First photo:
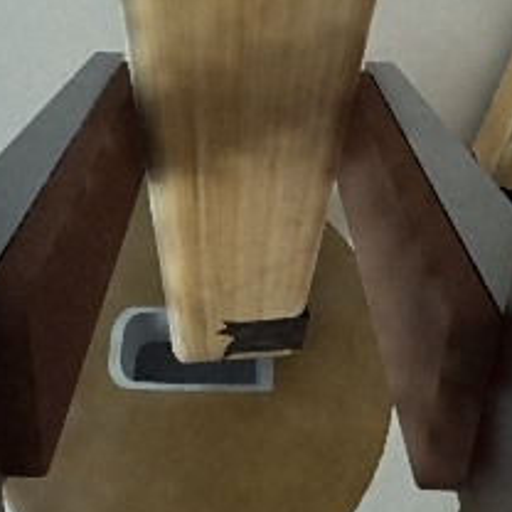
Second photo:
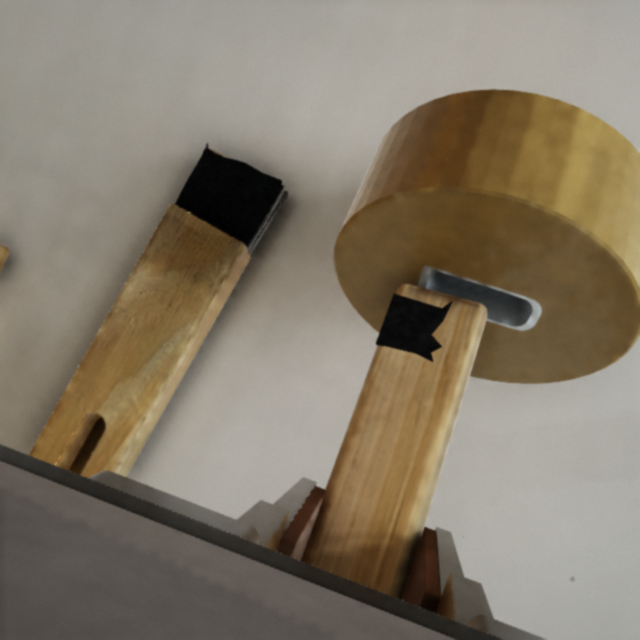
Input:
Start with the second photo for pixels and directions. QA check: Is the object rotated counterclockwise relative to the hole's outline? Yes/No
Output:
Yes
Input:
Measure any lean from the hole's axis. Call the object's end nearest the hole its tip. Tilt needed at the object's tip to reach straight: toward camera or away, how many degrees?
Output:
Away, 6°
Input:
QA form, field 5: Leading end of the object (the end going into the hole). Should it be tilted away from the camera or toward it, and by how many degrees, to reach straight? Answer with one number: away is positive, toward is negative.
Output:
6°
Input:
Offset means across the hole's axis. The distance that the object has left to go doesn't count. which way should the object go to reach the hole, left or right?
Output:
right
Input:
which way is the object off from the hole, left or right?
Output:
left
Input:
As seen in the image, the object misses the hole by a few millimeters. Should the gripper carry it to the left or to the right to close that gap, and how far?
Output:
To the right, 9.1 mm
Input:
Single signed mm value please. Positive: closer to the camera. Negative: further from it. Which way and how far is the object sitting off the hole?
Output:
-1.2
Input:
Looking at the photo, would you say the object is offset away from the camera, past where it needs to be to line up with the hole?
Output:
Yes
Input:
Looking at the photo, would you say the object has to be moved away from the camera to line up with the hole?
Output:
No
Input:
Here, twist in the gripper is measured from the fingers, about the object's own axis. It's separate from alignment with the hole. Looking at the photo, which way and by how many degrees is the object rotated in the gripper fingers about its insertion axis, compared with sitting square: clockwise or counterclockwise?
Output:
counterclockwise, 6°
